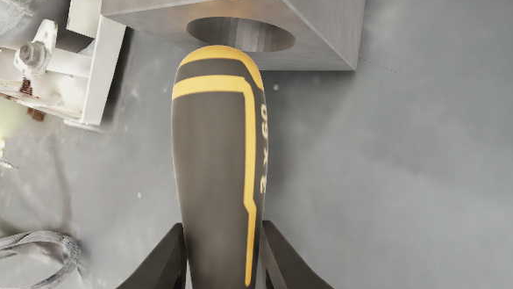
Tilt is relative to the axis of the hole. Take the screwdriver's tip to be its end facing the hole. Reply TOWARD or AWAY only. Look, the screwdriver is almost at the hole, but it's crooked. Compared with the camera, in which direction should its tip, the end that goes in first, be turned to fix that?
TOWARD
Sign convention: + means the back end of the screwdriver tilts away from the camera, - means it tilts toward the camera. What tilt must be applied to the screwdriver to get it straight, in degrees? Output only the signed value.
+9.4
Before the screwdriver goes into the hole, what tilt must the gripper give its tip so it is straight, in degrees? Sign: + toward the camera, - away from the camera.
+9.4°
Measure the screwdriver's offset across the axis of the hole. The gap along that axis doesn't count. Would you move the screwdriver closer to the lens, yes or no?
Yes
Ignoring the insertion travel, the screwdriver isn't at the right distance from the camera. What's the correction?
Bring it closer to the camera.
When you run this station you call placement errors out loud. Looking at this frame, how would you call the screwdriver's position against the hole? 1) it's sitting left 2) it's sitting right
1
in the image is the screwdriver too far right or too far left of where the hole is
too far left
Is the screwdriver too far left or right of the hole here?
left
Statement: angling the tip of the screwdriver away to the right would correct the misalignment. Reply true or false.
true
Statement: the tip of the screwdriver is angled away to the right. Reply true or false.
false
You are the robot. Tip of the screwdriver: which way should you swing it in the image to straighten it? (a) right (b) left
a
